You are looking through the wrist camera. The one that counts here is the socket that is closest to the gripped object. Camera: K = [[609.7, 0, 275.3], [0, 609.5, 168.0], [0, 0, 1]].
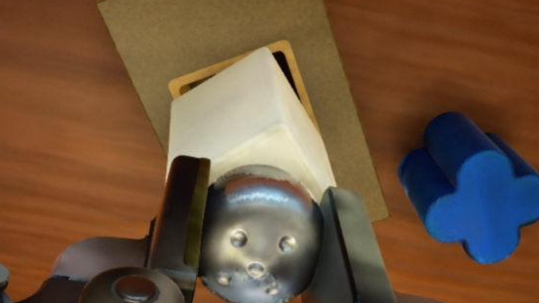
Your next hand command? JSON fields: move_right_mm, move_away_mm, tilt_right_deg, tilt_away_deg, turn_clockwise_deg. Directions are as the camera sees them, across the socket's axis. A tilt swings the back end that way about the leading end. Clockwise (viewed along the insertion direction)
{"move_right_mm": 0.5, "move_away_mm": 3.3, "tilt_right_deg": -1, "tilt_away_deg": 2, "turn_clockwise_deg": 11}
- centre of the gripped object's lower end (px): (249, 123)
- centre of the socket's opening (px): (250, 122)
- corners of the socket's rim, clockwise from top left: (177, 87), (282, 49), (320, 156), (221, 189)
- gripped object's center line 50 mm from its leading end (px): (254, 195)
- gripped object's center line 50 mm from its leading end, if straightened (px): (250, 201)
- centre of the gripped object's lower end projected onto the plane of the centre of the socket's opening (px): (248, 112)
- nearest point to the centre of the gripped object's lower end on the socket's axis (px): (251, 134)
